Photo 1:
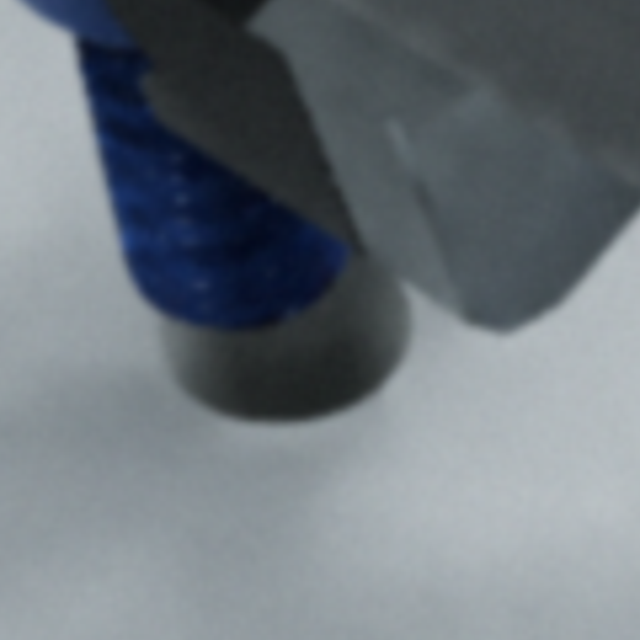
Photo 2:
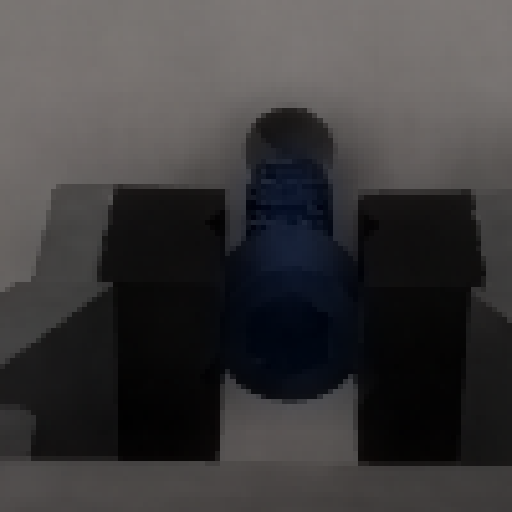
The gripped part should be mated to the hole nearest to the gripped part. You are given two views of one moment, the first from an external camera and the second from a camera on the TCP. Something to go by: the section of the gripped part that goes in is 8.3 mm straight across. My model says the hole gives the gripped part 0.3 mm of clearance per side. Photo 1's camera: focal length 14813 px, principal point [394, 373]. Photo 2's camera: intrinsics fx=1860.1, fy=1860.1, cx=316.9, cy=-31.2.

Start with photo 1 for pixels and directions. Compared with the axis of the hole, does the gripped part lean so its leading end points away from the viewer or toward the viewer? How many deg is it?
Away, 7°

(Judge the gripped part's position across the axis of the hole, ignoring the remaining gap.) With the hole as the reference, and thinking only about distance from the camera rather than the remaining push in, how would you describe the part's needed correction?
Further from the camera

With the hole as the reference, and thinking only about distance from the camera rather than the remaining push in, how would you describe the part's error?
Closer to the camera than the target
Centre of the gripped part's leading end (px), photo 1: [239, 246]
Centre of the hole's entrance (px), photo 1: [285, 326]
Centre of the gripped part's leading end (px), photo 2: [289, 191]
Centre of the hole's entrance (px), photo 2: [289, 151]
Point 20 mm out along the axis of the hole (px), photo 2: [279, 213]
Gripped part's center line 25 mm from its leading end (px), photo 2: [291, 315]
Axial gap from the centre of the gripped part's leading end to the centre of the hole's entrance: 6.4 mm
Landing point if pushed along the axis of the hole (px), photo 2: [292, 172]
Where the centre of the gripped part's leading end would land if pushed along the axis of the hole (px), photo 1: [253, 366]

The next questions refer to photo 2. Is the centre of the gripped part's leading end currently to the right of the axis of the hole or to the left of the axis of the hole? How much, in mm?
Right, 0.7 mm

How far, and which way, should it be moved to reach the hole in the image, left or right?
0.7 mm left

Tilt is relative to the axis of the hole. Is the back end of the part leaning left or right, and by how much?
Right, 4°

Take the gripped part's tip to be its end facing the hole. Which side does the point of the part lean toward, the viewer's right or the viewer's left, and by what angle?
The viewer's left, 4°
